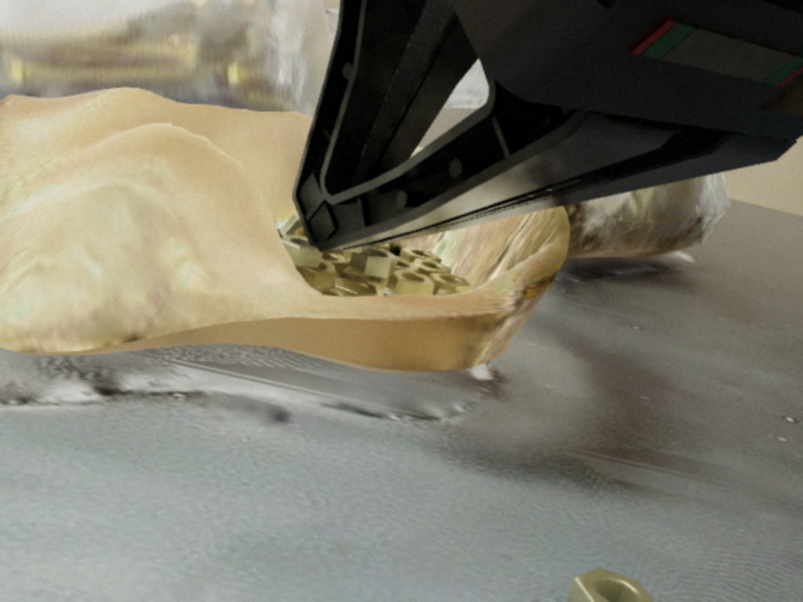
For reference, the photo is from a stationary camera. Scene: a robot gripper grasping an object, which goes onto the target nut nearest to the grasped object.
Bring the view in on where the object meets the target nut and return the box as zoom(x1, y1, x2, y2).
zoom(290, 180, 420, 310)
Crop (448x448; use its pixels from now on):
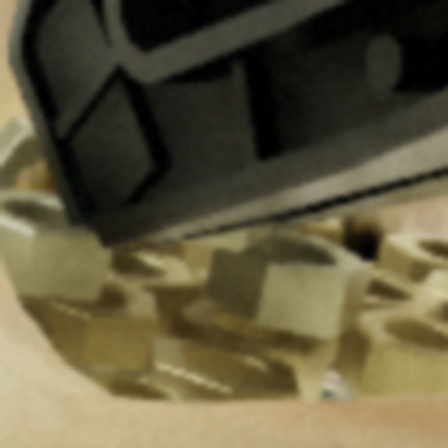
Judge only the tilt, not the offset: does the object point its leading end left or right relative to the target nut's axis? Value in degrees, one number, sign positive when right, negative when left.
-1.1
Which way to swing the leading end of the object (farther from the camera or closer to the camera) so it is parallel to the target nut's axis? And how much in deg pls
3.1° closer
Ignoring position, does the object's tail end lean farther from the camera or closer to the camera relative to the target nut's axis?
closer
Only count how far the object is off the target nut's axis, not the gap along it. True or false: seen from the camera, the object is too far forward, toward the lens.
False
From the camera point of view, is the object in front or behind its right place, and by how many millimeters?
Behind, 9.0 mm
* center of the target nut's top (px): (226, 363)
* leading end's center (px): (191, 222)
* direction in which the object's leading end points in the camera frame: [-0.25, 0.91, 0.33]
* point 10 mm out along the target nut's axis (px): (269, 182)
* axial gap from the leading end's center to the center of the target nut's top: 0.0047 m
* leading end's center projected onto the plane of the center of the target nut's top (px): (172, 303)
